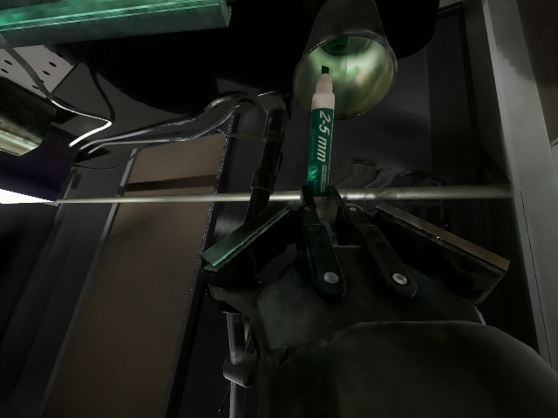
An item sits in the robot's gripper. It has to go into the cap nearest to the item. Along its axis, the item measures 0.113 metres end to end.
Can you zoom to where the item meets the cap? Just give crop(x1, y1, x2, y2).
crop(270, 0, 390, 120)
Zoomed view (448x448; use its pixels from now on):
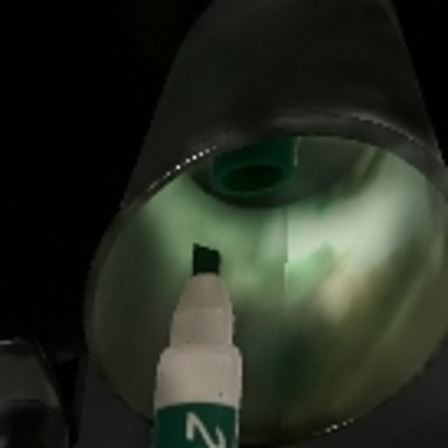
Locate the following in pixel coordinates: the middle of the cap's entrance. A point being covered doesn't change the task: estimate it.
(252, 178)
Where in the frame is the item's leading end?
(204, 244)
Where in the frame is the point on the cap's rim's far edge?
(250, 191)
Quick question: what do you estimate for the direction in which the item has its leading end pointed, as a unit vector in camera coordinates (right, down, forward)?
[0.03, -0.98, -0.21]
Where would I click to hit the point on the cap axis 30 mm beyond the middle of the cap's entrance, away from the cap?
(240, 345)
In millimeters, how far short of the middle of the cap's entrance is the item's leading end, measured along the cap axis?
14 mm
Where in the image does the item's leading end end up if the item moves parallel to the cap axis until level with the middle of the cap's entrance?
(209, 155)
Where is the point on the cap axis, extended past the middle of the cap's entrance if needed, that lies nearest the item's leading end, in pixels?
(246, 261)
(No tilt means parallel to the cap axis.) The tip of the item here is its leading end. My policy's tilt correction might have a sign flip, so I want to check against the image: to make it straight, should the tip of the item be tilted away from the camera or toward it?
The tip should be tilted toward the camera.
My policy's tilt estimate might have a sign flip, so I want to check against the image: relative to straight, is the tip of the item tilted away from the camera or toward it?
The tip is tilted away from the camera.
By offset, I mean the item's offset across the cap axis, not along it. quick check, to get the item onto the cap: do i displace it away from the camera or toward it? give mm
away from the camera, 12 mm
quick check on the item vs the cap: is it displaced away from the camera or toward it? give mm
toward the camera, 12 mm
